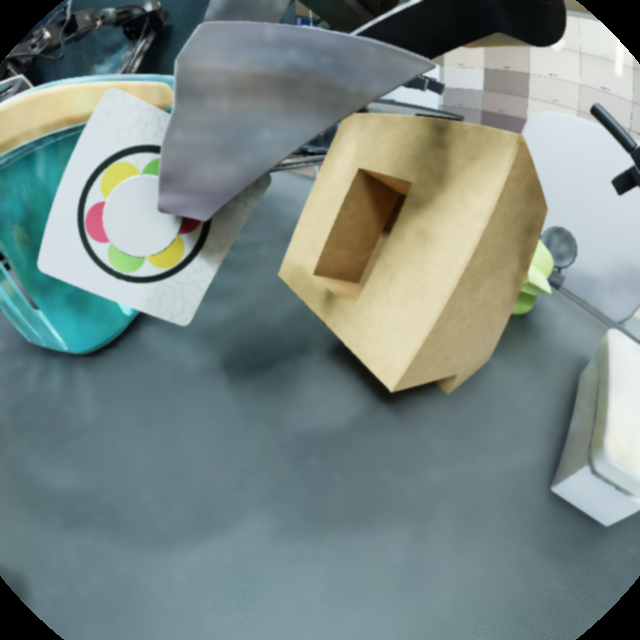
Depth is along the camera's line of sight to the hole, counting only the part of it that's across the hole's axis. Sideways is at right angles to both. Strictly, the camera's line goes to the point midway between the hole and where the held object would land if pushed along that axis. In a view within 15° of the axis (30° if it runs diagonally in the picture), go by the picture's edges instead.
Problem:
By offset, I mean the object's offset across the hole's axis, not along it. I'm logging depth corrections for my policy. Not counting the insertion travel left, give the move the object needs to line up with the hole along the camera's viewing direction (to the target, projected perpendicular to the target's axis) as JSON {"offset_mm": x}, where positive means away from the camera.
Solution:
{"offset_mm": -5.9}

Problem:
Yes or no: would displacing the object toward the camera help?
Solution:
Yes

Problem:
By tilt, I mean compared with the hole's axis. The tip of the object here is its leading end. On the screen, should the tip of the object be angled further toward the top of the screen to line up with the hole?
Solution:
Yes

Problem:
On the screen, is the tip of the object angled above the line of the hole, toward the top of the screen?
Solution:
No

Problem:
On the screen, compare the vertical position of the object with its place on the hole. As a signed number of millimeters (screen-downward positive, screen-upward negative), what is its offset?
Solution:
+11.0 mm

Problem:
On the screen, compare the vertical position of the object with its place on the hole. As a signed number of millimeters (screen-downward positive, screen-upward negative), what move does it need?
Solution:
-11.0 mm
